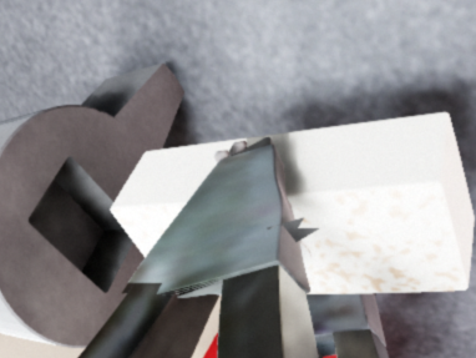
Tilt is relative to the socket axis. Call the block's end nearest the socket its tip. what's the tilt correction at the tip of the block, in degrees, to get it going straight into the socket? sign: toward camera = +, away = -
-6°
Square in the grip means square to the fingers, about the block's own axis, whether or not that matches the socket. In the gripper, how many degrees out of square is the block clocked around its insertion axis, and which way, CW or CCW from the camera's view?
21° CW
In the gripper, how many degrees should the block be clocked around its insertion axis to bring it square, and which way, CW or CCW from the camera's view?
21° CCW
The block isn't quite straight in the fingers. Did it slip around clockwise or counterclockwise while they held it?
It slipped around clockwise, 21 degrees.
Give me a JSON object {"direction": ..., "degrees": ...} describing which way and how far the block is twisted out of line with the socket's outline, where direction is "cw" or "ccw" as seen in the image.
{"direction": "cw", "degrees": 5}
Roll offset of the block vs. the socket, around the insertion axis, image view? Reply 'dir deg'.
cw 5
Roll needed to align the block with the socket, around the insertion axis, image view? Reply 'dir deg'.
ccw 5
